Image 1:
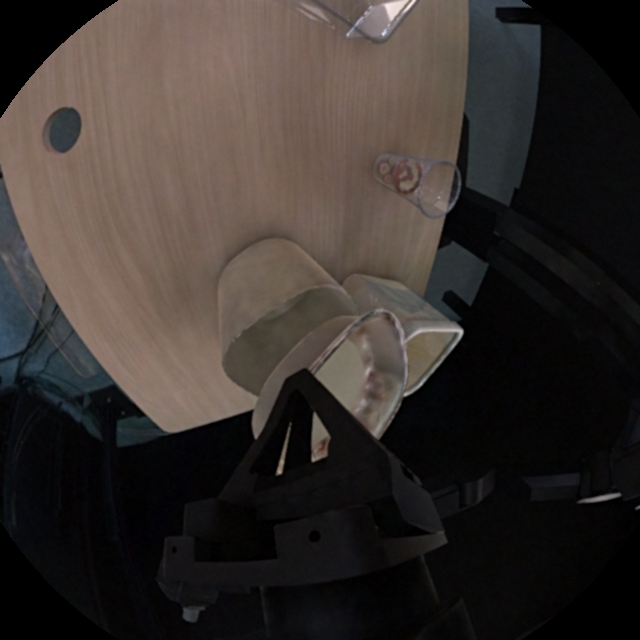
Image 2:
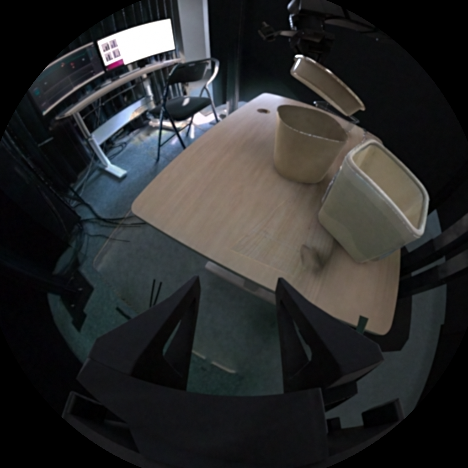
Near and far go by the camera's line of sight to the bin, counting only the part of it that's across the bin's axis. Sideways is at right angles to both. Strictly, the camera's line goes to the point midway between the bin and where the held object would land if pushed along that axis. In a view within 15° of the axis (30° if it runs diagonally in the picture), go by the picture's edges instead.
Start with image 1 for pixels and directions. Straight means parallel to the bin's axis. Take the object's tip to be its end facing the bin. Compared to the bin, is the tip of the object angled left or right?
Left.
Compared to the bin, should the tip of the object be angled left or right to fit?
Right.
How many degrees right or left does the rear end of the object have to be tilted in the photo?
23.6° left.
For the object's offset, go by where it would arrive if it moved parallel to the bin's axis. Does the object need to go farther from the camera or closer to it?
Farther from the camera, by 12.7 mm.
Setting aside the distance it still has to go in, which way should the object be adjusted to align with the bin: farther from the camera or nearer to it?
Farther
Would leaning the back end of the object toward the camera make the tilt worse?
Yes
